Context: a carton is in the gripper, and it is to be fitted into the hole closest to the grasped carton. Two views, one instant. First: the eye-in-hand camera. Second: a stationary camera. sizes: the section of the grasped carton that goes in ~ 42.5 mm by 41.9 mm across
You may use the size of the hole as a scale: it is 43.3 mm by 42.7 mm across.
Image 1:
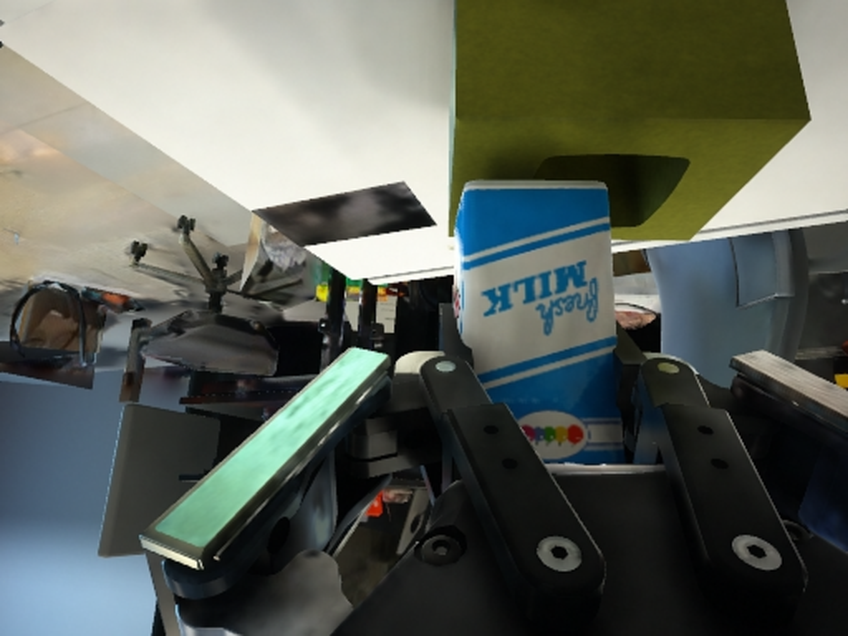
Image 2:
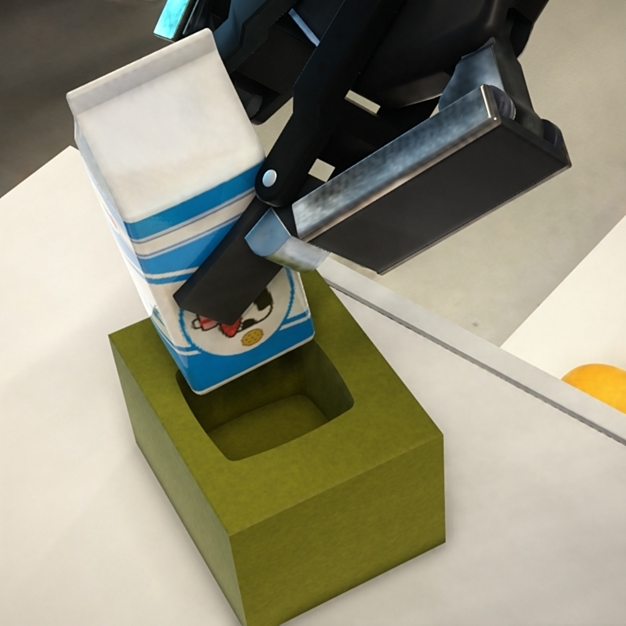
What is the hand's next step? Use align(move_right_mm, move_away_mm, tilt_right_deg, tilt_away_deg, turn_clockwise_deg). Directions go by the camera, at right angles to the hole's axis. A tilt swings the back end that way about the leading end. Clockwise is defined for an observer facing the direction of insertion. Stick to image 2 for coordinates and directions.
align(6.1, -22.0, 6, 4, -2)

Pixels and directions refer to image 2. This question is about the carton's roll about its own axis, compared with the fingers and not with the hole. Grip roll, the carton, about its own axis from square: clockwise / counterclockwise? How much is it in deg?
0°

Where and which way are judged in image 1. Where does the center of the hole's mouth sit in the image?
(597, 195)

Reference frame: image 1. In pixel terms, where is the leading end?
(522, 205)

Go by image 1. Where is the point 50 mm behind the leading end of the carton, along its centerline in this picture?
(528, 374)

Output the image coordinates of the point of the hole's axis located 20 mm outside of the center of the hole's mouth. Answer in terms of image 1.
(602, 256)

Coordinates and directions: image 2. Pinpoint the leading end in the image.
(232, 326)

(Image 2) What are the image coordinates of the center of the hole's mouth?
(263, 388)

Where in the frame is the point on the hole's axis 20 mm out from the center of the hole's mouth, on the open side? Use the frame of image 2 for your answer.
(256, 342)

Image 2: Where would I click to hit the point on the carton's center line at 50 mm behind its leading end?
(192, 214)

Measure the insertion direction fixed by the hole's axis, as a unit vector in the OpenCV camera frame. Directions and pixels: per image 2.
[0.08, 0.68, 0.73]

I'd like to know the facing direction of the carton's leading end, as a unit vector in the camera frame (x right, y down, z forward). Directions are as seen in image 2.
[0.17, 0.61, 0.77]

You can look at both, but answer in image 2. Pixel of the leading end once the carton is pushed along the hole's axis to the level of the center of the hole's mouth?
(233, 336)

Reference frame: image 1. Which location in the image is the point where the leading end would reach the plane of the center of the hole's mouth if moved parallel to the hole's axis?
(522, 192)
